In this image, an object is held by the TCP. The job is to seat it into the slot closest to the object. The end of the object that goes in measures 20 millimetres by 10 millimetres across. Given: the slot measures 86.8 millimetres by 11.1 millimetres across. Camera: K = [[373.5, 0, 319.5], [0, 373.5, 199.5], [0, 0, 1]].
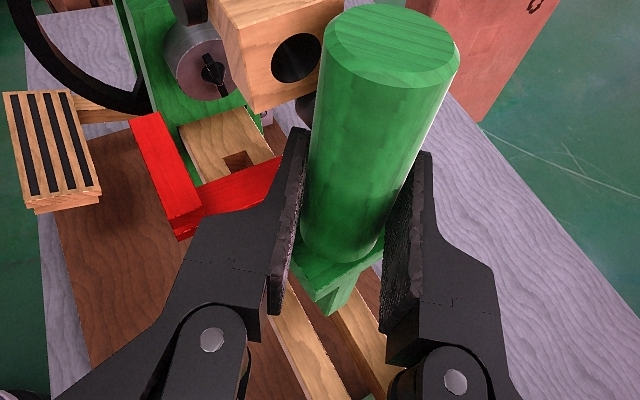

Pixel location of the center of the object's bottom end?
(320, 288)
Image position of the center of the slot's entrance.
(311, 294)
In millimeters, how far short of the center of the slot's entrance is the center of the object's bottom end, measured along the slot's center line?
3.3 mm
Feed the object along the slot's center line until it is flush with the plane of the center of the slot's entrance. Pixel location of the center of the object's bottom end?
(320, 291)
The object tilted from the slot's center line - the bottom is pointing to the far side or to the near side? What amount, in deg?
4° to the near side
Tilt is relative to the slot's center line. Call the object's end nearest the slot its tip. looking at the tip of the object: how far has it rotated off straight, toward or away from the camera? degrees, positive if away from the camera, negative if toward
-4°
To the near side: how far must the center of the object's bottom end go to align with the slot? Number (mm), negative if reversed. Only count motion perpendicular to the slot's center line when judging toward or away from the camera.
1.9
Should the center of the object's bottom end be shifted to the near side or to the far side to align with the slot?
near side
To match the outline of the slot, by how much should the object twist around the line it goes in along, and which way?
Clockwise, 6°.
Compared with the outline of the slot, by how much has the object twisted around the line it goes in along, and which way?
Anticlockwise, 6°.
